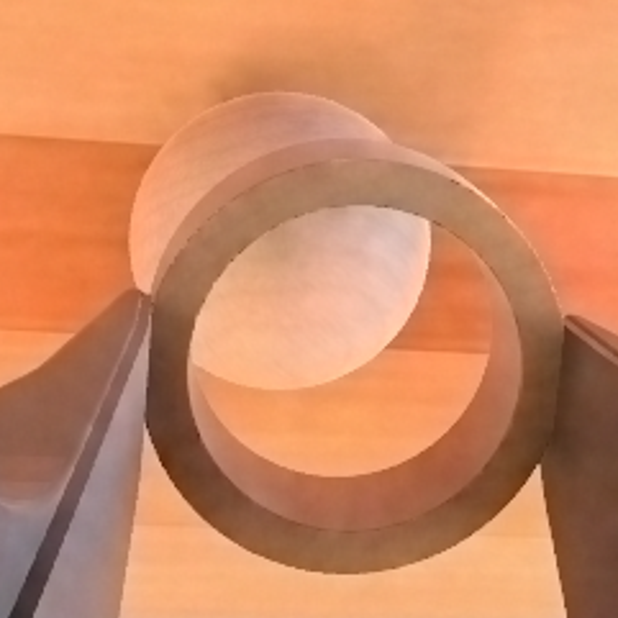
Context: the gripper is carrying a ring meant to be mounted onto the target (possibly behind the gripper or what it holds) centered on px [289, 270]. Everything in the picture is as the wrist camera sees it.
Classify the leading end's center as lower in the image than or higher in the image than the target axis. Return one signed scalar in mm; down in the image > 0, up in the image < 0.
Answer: +0.4
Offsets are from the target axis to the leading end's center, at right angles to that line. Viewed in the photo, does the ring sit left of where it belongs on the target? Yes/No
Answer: No
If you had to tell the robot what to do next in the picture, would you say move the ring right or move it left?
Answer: I'd say move it left.
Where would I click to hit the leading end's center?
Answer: (342, 330)
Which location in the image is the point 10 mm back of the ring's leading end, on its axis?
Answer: (351, 356)
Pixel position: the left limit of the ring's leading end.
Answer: (145, 337)
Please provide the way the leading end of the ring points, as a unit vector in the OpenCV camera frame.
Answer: [-0.13, -0.15, 0.98]
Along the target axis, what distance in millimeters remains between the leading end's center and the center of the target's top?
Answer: Hard to tell from nearly end-on: probably 22 to 42 mm. A look from the side would settle it.
